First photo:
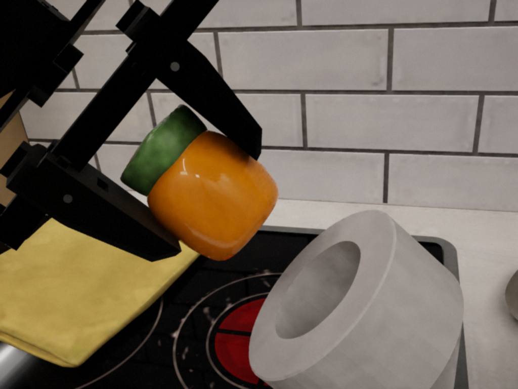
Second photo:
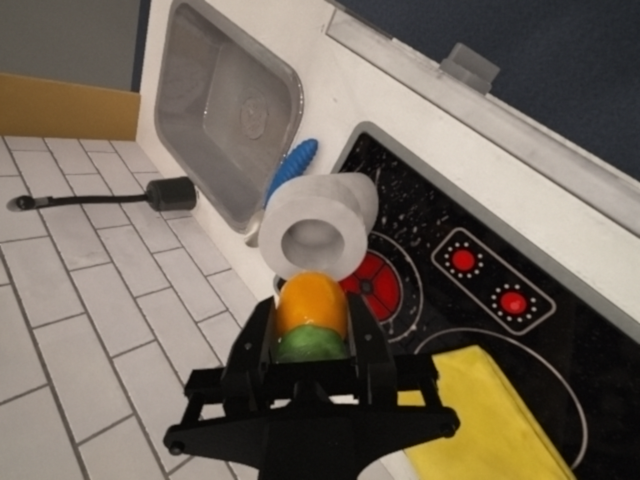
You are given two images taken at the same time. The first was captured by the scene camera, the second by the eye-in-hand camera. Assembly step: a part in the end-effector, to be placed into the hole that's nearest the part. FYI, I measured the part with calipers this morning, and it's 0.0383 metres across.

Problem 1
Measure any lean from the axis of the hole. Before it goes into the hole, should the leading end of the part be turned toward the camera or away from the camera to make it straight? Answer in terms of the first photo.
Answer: away
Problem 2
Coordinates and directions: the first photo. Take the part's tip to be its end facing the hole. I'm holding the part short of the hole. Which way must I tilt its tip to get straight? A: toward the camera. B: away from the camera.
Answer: B
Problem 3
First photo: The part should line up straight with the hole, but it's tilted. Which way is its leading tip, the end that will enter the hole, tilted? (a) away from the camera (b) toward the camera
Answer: b
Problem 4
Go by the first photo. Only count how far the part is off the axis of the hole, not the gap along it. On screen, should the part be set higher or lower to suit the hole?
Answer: lower
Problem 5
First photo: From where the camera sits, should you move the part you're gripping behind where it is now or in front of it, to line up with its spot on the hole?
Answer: In front
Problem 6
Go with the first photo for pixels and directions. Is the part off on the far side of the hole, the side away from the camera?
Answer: Yes
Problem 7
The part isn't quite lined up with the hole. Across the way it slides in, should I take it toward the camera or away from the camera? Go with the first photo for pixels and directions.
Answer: toward
